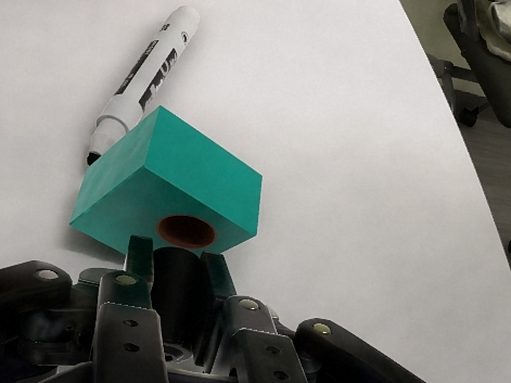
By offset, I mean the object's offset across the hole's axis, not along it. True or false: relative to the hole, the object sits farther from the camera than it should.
True

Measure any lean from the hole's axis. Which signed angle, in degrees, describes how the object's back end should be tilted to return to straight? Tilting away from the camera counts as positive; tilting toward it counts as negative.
-2°

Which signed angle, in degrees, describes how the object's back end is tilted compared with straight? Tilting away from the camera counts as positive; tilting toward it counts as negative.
+2°

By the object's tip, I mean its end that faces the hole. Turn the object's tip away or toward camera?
away

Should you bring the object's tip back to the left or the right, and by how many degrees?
The right, 2°

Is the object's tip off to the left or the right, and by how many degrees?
The left, 2°

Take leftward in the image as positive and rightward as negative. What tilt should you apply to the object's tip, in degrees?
-2°

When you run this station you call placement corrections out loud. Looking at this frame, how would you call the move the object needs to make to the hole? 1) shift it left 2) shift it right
2

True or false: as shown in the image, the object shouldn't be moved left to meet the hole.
True

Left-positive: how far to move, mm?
-1.9 mm
